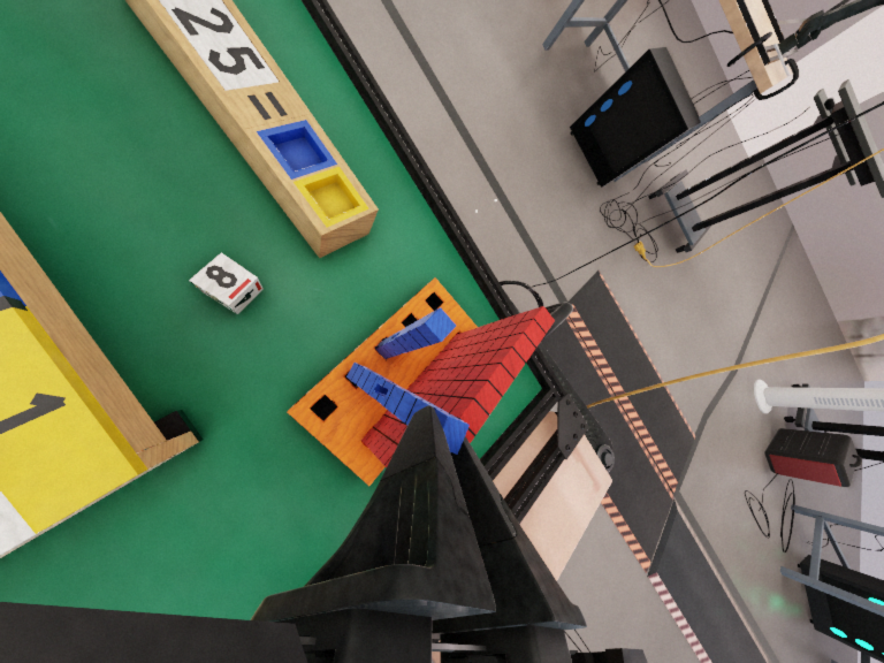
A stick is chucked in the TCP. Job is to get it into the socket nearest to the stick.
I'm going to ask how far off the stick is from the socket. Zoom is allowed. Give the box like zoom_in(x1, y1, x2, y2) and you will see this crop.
zoom_in(290, 320, 410, 440)
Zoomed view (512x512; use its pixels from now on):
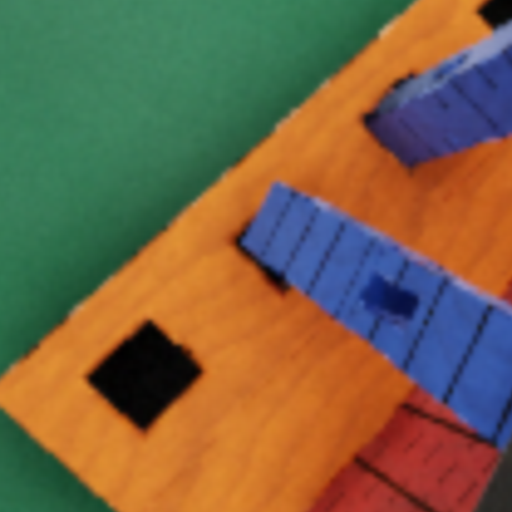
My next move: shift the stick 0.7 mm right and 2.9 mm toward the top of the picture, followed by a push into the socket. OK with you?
Not yet. That move goes the wrong way. Swing the stick's tail end 9 degrees left and 13 degrees toward the top of the picture, pivoting on its leading end. Twist it 21 degrees clockwise, as seen from its tail end. Shift the stick 0.7 mm right and 2.9 mm toward the bottom of the picture. Then guide it straight in.
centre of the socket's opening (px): (287, 239)
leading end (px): (288, 224)
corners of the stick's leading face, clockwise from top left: (274, 179), (334, 206), (302, 269), (240, 244)
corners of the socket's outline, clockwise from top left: (227, 241), (289, 183), (344, 238), (285, 297)
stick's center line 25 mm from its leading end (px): (328, 251)
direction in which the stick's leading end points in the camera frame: [-0.56, -0.07, 0.83]
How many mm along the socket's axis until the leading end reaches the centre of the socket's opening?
Can't tell exactly from nearly end-on: roughly 0 to 25 mm. A side view would help.
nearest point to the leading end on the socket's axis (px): (291, 239)
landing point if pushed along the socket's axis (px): (284, 225)
